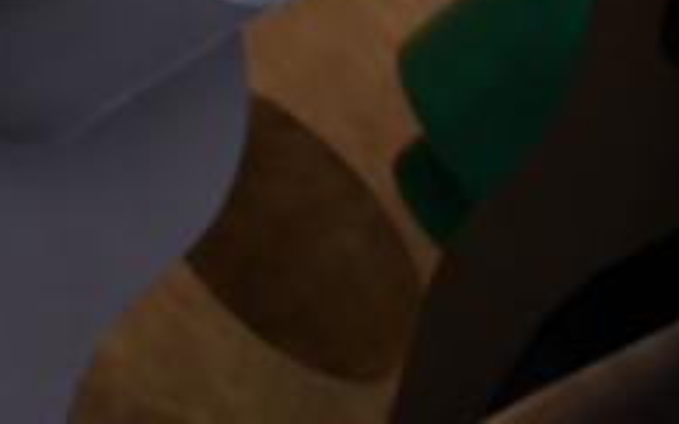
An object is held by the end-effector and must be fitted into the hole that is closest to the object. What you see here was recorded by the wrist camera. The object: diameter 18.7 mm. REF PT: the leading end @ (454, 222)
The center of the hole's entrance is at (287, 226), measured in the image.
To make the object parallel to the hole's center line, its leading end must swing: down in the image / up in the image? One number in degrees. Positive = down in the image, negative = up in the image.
-2
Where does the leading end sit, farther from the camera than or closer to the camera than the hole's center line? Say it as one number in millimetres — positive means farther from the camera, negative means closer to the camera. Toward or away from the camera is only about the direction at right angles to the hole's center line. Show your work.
Leading end at (454, 222), hole at (287, 226)
Gap along the axis ≈ 6.7 mm
Pushed straight in, it lands at (362, 301)
Its miss has a component of 5.4 px farther from the camera
Scale that way ≈ 9.0 px/mm
Offset = 5.4 / 9.0 = 0.6 mm
So: 0.6
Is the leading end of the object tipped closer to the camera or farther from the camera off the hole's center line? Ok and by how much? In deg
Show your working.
If it were straight, the object would be seen about 66° from end-on
It's seen about 72° from end-on
Its back end leans 72 - 66 = 6° farther from the camera, so its leading end points closer to the camera
So: closer, 6°
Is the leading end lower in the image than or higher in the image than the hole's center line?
lower
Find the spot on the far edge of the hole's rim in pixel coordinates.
(356, 171)
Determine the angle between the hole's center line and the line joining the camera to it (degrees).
63°
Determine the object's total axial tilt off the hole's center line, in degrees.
6°
